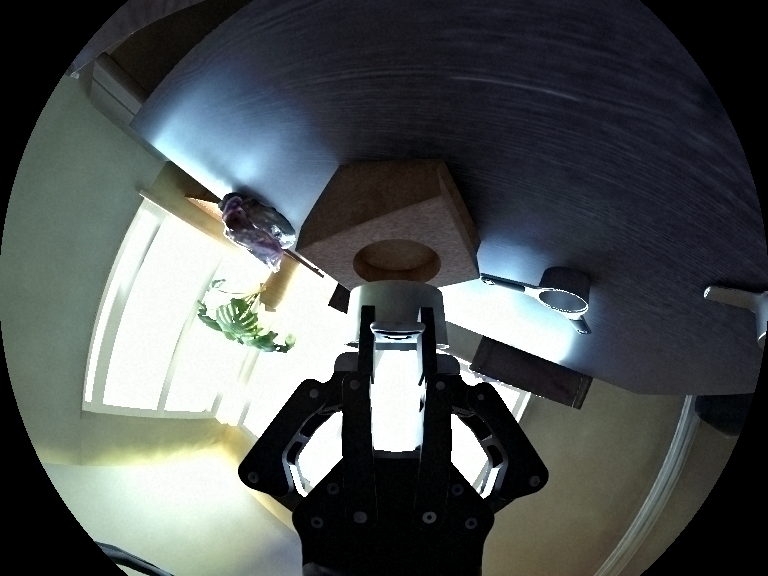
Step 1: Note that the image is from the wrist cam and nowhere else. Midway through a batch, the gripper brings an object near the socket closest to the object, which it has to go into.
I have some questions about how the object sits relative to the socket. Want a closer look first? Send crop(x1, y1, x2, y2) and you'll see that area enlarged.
crop(300, 190, 480, 370)
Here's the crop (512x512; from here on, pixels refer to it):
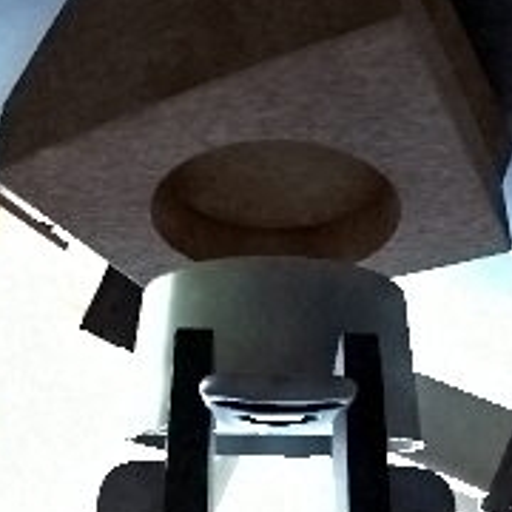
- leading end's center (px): x=274, y=296
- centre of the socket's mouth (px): x=275, y=218
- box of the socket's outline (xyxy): [150, 140, 401, 278]
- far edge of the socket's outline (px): x=275, y=278
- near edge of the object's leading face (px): x=274, y=253
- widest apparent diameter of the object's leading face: 260 px
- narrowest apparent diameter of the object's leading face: 73 px
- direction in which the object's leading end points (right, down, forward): [0.03, -0.95, 0.30]
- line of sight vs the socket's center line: 57°
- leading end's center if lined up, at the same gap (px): x=274, y=308
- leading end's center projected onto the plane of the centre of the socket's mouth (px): x=275, y=205
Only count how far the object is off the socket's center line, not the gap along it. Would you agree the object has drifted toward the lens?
Yes
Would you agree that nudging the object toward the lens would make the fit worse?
Yes
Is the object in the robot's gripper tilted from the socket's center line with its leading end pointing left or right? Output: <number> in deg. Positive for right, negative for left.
0
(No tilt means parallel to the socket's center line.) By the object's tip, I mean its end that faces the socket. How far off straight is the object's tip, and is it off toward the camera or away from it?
11°, toward the camera
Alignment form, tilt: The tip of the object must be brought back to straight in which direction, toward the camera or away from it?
The tip must be brought back 11° away from the camera.
